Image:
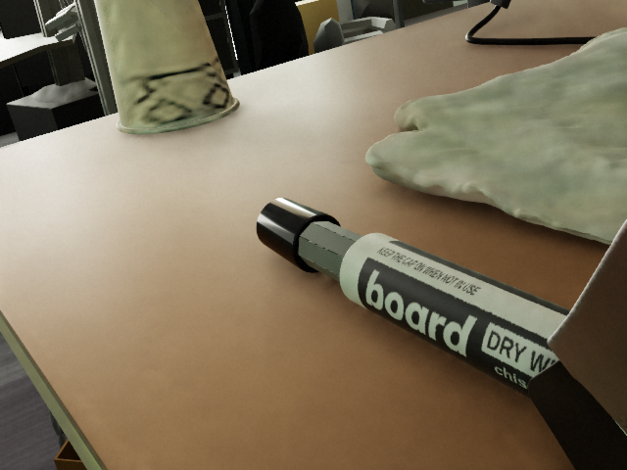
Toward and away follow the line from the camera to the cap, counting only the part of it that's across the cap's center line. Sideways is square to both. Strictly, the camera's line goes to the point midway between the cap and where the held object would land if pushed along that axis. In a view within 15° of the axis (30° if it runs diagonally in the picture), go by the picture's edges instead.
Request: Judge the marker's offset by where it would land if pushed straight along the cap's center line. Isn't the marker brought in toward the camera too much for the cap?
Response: Yes
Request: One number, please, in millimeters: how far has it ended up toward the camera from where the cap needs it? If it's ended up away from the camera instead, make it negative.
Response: +2.7 mm
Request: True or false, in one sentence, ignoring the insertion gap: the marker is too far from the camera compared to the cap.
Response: False, it is not too far from the camera.
